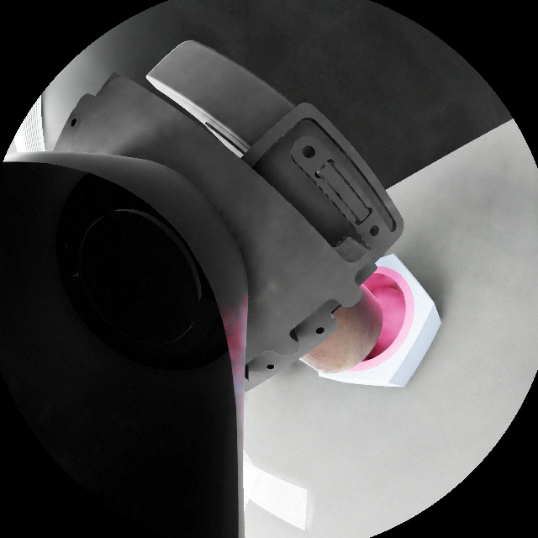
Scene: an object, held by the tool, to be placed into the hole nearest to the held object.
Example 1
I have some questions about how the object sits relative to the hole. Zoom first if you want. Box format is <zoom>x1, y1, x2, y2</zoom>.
<zoom>190, 190, 430, 430</zoom>
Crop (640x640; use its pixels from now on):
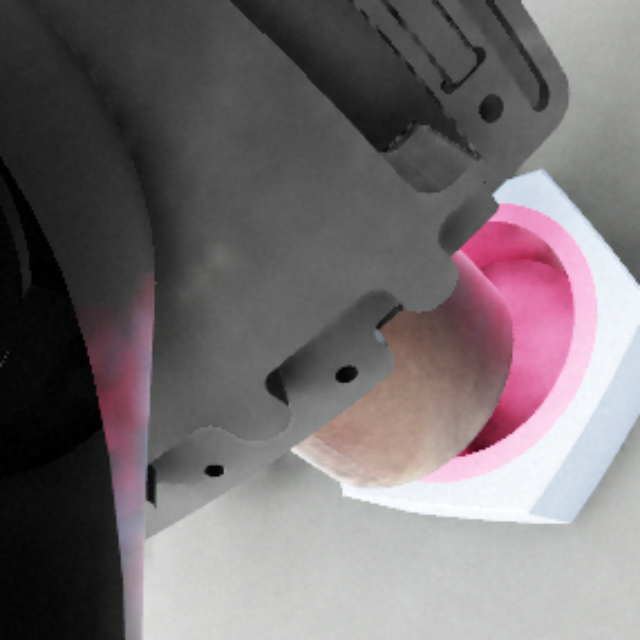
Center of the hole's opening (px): (454, 332)
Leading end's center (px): (403, 373)
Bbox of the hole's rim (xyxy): [354, 221, 574, 459]
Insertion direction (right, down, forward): [0.76, 0.51, 0.41]
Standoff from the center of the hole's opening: 9.1 mm
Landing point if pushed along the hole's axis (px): (417, 381)

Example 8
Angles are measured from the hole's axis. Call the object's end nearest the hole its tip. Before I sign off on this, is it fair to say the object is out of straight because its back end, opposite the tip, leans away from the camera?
Yes

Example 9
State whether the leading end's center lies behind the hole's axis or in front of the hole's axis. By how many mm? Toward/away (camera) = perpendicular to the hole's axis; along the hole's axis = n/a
Behind, 1.4 mm

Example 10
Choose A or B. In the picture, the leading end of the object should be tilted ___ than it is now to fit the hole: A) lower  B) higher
B
